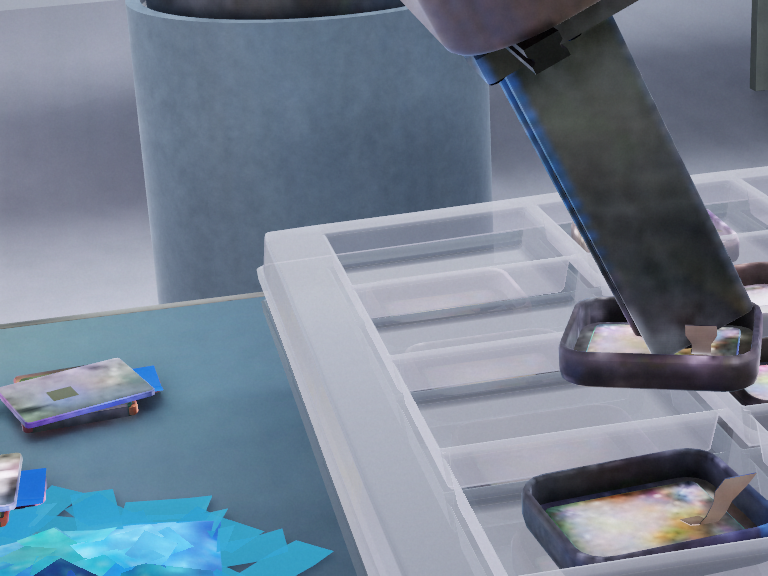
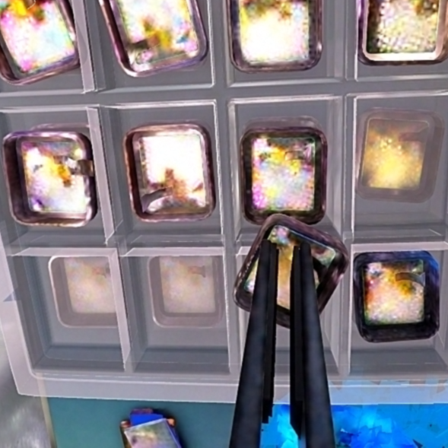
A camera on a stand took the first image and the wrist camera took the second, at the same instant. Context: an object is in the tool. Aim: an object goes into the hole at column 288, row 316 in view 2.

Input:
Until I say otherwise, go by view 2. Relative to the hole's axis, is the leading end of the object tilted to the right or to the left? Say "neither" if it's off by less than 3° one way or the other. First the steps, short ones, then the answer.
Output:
Leading end at x=288, y=266
10 mm back along its center line: x=289, y=280
If it were straight, that would be at x=289, y=280
The difference has a component of 0.5 px to the left
At about 2.37 px/mm, that's 0.5 / 2.37 = 0.2 mm
Its tail end leans asin(0.2 / 10) = 1° that way, so its leading end points to the right
So: neither

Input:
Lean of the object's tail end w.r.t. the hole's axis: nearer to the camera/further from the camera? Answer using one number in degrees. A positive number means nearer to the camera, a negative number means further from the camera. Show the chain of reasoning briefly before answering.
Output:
If it were straight, the object would be seen about 33° from end-on
It's seen about 33° from end-on
Its tail end leans 33 - 33 = 0°
So: 0

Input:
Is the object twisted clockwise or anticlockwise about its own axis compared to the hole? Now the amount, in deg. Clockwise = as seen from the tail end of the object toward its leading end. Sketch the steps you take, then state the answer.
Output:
Across its leading end, its midline runs from x=249, y=249 to x=327, y=283
Matched to the hole, that would run from x=246, y=266 to x=332, y=267
So it's rolled about 26° clockwise
So: Clockwise, 26°

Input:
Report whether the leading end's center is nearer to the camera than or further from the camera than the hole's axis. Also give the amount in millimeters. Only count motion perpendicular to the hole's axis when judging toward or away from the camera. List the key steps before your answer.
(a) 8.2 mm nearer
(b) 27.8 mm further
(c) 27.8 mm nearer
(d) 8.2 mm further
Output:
View 2: leading end at x=288, y=266, hole at x=288, y=316
View 1: leading end at x=662, y=360, hole at x=551, y=384
Let g be the gap along the axis, d the offset away from view 2's camera, and s the offset to the right in view 2
s ≈ 1.6 mm
In view 2 it looks -19.6 mm out along the axis: 0.65 g + 0.76 d - 0.01 s = -19.6
In view 1 it looks 5.4 mm out along the axis: 0.91 g - 0.14 d - 0.39 s = 5.4
Solving: g = 2.3 mm, d = -27.8 mm
So: c
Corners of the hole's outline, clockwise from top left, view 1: x=394, y=362, x=646, y=329, x=722, y=407, x=439, y=447
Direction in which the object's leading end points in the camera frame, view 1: [0.07, 0.94, 0.33]
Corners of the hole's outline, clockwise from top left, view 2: x=234, y=253, x=342, y=253, x=339, y=375, x=240, y=373
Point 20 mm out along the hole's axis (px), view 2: x=291, y=352
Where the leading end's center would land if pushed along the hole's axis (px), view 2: x=288, y=263
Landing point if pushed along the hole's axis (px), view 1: x=662, y=369
